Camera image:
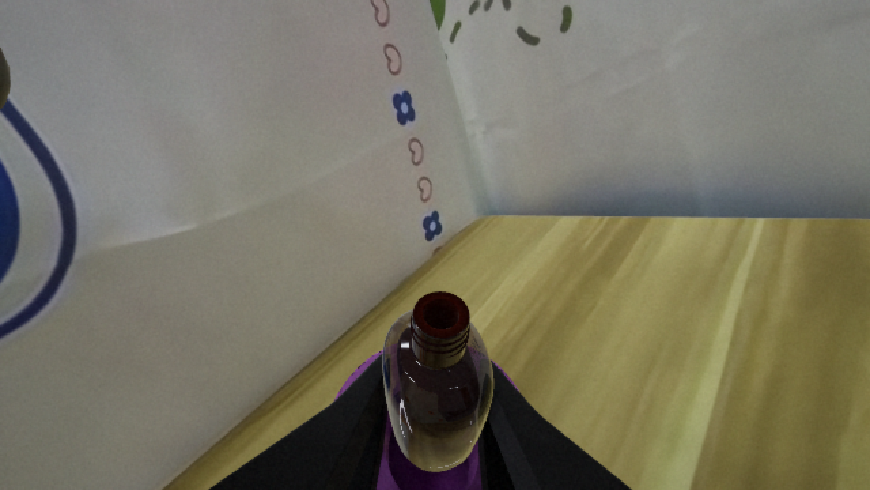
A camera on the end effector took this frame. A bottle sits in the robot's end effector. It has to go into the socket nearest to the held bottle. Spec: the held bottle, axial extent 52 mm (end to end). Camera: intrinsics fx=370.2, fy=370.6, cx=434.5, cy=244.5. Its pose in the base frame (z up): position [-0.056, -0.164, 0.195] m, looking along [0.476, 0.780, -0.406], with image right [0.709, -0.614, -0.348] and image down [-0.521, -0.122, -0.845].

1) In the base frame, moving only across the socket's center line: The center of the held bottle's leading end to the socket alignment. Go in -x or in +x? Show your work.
Move right ≈ -0.3 mm, along [0.71, -0.59, -0.38]
Move down in the image ≈ 4.2 mm, along [-0.70, -0.59, -0.39]
x: -0.3 × 0.71 + 4.2 × -0.7 = -3.2 mm
=> -x

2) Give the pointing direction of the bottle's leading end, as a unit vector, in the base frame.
[-0.08, 0.47, -0.88]

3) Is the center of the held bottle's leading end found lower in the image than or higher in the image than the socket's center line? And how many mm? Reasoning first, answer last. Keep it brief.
Leading end at (432, 415), socket at (430, 436)
Gap along the axis ≈ 8.3 mm
Pushed straight in, it lands at (431, 422)
Its miss has a component of 14.2 px up in the image
Scale that way ≈ 3.39 px/mm
Offset = 14.2 / 3.39 = 4.2 mm
=> Higher, 4.2 mm

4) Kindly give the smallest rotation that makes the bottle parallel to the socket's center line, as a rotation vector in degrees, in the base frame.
[5, -4, -2]

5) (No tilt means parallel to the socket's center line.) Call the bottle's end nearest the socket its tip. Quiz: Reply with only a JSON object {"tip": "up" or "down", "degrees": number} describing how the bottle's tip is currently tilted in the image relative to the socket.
{"tip": "down", "degrees": 6}
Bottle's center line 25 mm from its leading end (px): (435, 375)
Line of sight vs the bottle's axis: 22°
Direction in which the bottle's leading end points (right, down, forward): [-0.04, 0.72, 0.69]
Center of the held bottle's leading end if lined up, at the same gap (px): (431, 429)
